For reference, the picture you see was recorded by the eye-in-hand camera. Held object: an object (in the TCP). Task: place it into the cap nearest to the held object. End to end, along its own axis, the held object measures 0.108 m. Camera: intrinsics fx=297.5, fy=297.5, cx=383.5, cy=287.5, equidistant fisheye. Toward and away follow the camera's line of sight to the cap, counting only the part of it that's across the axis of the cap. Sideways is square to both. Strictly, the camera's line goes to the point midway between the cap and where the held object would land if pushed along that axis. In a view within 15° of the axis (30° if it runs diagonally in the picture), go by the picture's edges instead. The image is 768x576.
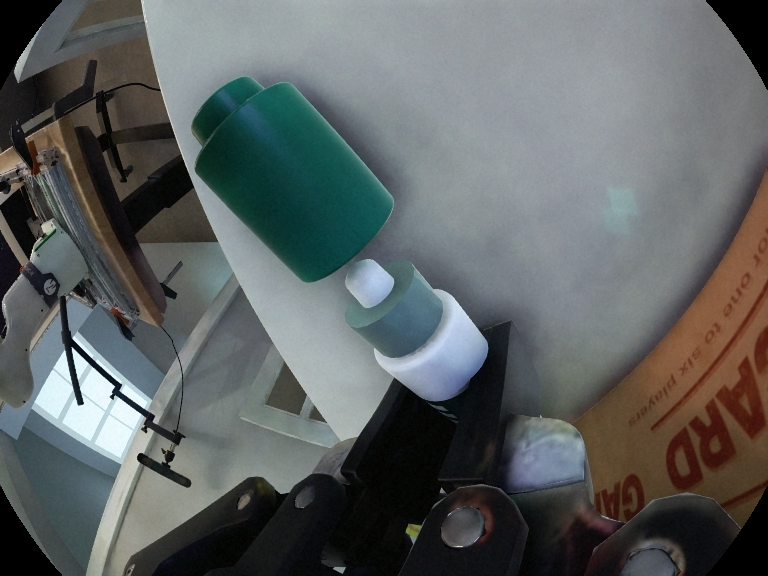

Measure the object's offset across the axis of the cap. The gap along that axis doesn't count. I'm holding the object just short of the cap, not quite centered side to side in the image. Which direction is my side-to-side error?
Leftward.
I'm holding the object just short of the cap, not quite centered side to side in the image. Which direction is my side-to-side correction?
Rightward.
